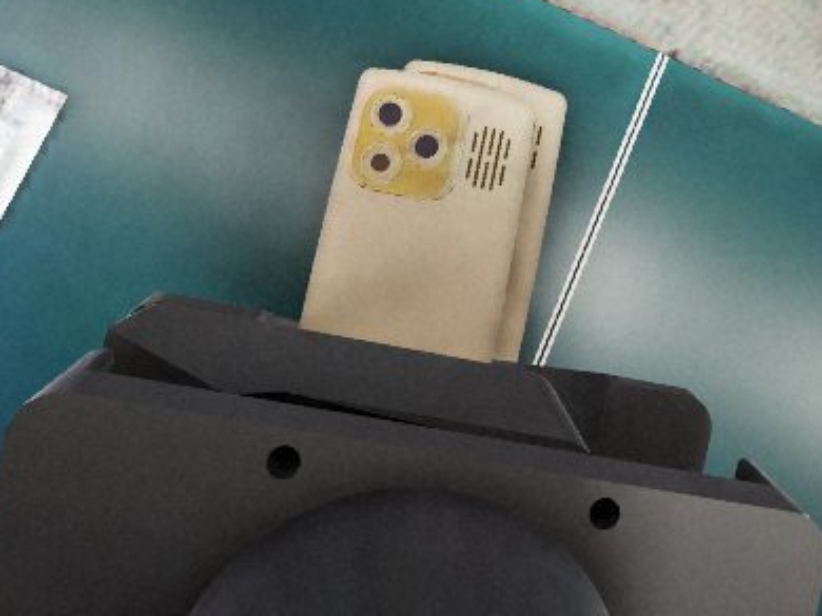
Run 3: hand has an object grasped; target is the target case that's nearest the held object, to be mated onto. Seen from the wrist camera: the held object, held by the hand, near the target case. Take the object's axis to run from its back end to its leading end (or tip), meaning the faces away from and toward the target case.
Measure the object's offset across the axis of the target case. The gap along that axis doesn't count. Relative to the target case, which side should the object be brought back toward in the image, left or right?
Right
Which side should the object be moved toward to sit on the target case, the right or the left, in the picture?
right
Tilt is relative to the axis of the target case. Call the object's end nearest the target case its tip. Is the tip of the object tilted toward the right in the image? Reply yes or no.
no
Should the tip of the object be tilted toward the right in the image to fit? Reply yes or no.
yes
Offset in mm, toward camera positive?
-5 mm
